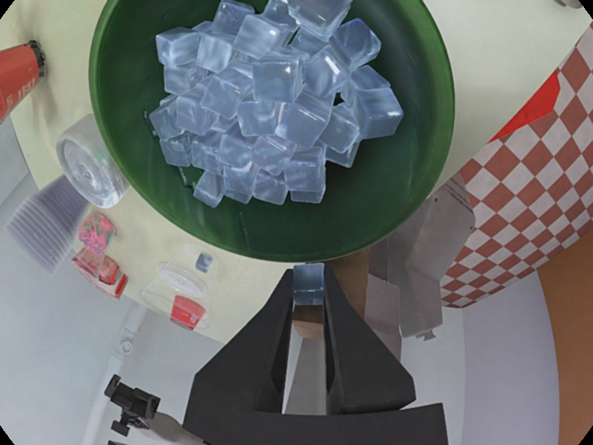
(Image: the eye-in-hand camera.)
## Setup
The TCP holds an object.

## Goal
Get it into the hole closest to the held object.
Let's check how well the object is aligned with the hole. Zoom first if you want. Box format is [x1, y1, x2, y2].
[280, 240, 390, 350]
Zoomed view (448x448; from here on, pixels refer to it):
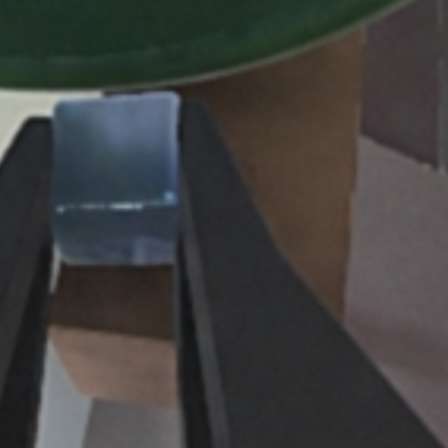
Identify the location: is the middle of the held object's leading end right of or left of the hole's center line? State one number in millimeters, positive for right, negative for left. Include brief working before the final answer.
Leading end at [131, 210], hole at [188, 211]
Gap along the axis ≈ 9.1 mm
Pushed straight in, it lands at [139, 238]
Its miss has a component of 53.7 px left
Scale that way ≈ 6.76 px/mm
Offset = 53.7 / 6.76 = 7.9 mm
Answer: -7.9
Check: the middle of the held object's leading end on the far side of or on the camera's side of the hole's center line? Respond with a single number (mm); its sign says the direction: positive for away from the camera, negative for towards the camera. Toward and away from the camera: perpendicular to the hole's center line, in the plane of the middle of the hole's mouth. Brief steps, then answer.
Leading end at [131, 210], hole at [188, 211]
Gap along the axis ≈ 9.1 mm
Pushed straight in, it lands at [139, 238]
Its miss has a component of 16.6 px towards the camera
Scale that way ≈ 5.91 px/mm
Offset = 16.6 / 5.91 = 2.8 mm
Answer: -2.8
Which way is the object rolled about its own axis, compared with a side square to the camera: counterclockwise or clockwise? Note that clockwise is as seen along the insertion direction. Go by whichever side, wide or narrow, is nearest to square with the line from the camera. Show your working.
Across its leading end, its midline runs from [67, 212] to [197, 207]
Square to the camera, that would run from [69, 230] to [194, 190]
So it's rolled about 18° clockwise
Answer: Clockwise
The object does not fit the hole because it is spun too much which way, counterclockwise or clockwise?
counterclockwise
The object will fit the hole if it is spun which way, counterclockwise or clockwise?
clockwise
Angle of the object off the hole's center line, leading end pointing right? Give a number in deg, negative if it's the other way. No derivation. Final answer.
+2
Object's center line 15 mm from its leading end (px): [115, 159]
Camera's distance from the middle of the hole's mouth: 15.3 cm
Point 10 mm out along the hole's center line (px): [183, 179]
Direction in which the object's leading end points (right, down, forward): [0.20, 0.67, 0.72]
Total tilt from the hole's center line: 2°
